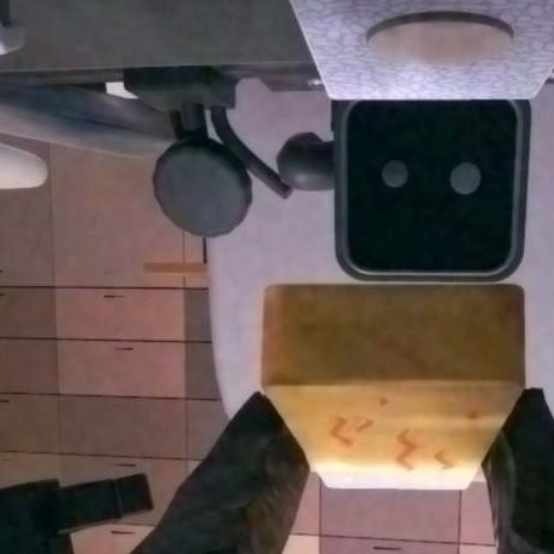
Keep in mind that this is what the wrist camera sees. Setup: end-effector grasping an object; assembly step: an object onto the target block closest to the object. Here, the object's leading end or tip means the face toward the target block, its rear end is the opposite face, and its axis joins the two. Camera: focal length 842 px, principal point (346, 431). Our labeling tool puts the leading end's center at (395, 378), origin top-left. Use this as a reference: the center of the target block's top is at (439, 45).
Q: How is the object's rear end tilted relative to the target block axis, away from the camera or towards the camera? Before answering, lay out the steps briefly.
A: If it were straight, the object would be seen about 95° from end-on
It's seen about 75° from end-on
Its rear end leans 95 - 75 = 20° towards the camera, so its leading end points away from the camera
Answer: towards
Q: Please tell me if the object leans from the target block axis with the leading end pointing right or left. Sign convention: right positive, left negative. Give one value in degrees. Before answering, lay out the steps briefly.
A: Leading end at (395, 378)
10 mm back along its center line: (394, 449)
If it were straight, that would be at (393, 449)
The difference has a component of 1.0 px right
At about 7.24 px/mm, that's 1.0 / 7.24 = 0.1 mm
Its rear end leans asin(0.1 / 10) = 1° that way, so its leading end points left
Answer: -1
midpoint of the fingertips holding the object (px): (395, 394)
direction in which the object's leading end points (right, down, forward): [0.02, -0.98, 0.19]
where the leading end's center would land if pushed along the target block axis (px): (402, 45)
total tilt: 20°
